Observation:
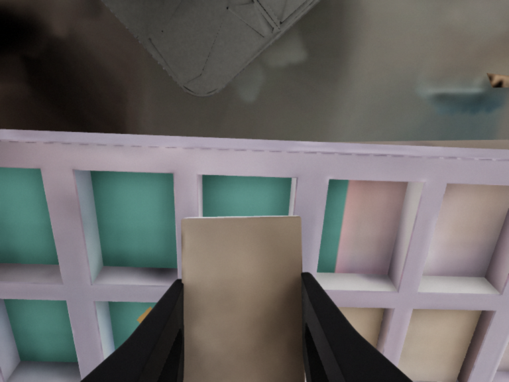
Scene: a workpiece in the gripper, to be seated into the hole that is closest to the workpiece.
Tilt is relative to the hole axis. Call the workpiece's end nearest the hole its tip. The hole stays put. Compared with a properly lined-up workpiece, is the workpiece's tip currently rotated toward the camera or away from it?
The tip is rotated 25° away from the camera.
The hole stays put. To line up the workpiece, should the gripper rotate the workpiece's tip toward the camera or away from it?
Rotate the tip 25° toward the camera.
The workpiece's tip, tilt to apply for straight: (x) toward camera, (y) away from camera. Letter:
x
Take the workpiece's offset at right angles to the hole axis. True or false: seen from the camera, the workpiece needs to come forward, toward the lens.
False
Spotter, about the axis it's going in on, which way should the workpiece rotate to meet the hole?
Clockwise
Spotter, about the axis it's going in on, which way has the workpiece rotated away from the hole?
Counterclockwise
